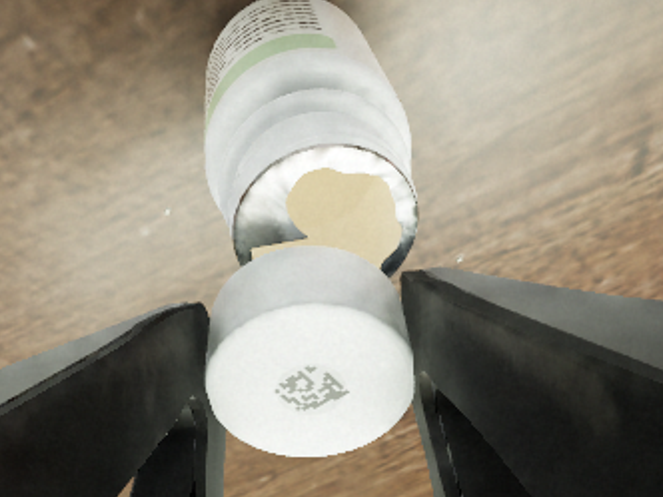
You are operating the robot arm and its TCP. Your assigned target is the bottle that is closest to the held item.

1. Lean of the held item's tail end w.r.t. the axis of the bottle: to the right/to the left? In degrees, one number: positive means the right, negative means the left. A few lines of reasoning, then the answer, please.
Leading end at [306, 329]
10 mm back along its center line: [310, 380]
If it were straight, that would be at [316, 384]
The difference has a component of 5.0 px to the left
At about 8.26 px/mm, that's 5.0 / 8.26 = 0.6 mm
Its tail end leans asin(0.6 / 10) = 3° that way, so its leading end points to the right
So: -3
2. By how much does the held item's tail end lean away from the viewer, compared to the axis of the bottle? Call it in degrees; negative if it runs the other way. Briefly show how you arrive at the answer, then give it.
Leading end at [306, 329]
10 mm back along its center line: [310, 380]
If it were straight, that would be at [316, 384]
The difference has a component of 5.0 px toward the viewer
At about 5.51 px/mm, that's 5.0 / 5.51 = 0.9 mm
Its tail end leans asin(0.9 / 10) = 5° that way, so its leading end points away from the viewer
So: -5
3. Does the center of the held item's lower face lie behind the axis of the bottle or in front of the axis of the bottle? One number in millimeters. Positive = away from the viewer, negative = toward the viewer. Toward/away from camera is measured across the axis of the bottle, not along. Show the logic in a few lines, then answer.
Leading end at [306, 329], bottle at [326, 236]
Gap along the axis ≈ 2.3 mm
Pushed straight on, it lands at [304, 318]
Its miss has a component of 75.1 px away from the viewer
Scale that way ≈ 6.17 px/mm
Offset = 75.1 / 6.17 = 12.2 mm
So: 12.2
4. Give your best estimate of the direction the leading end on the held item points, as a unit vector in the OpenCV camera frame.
[-0.02, -0.66, 0.75]
